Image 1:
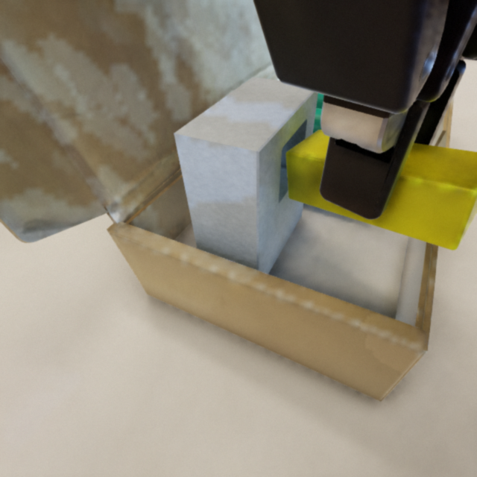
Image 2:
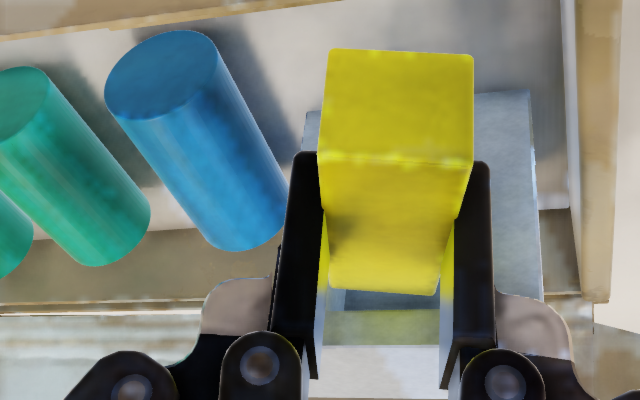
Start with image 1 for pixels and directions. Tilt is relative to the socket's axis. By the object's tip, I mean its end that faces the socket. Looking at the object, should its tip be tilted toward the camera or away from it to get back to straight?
toward
